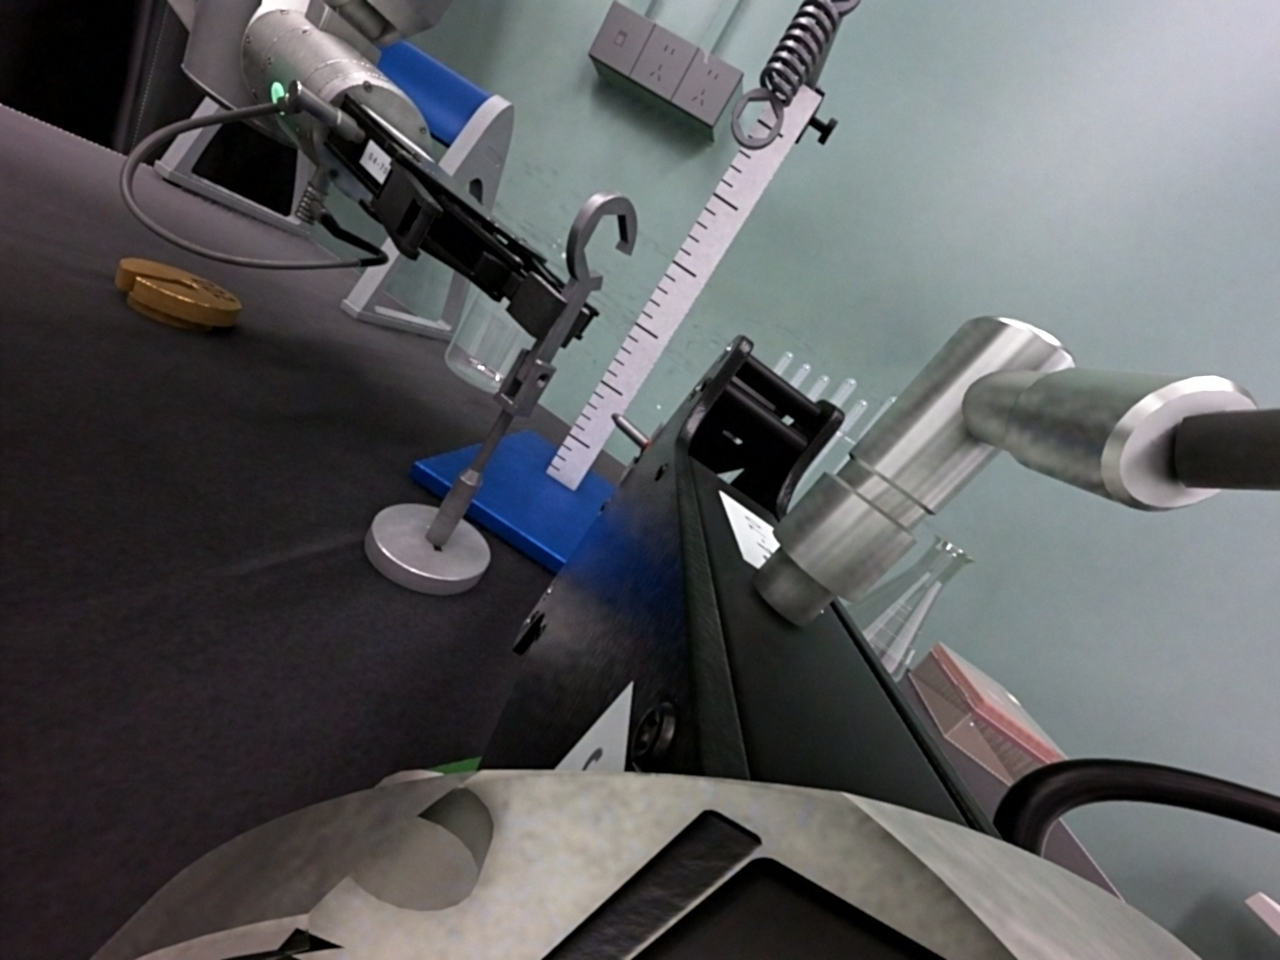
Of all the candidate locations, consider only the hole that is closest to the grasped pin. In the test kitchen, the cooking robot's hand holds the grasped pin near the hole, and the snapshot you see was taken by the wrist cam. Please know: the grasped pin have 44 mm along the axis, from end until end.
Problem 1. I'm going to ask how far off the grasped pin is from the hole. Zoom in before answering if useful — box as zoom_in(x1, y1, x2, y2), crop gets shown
zoom_in(520, 320, 690, 490)
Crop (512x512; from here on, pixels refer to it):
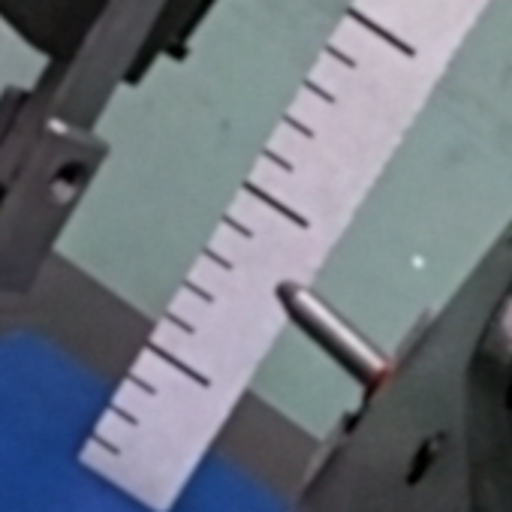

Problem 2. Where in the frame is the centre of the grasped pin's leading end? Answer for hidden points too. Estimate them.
[281, 286]

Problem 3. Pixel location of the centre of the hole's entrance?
[66, 180]

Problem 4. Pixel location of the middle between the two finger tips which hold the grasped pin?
[430, 420]

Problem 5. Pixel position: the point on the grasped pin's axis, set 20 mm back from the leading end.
[380, 377]

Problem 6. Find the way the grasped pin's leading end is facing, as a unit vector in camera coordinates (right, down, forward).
[-0.65, -0.63, 0.42]

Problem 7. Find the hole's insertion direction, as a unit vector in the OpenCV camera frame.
[-0.73, -0.62, 0.29]

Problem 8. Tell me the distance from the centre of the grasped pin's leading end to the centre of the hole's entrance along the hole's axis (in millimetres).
37 mm

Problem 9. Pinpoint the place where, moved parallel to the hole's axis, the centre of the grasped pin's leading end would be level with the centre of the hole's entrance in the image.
[94, 135]

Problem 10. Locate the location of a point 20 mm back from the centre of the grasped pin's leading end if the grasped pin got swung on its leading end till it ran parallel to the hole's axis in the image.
[392, 376]

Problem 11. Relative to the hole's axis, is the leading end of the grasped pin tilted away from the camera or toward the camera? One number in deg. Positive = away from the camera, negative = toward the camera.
8.4

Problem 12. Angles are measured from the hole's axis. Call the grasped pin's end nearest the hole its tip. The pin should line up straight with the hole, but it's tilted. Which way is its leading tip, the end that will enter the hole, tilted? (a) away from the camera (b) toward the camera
a

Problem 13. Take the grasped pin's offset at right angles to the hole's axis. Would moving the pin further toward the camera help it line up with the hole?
No
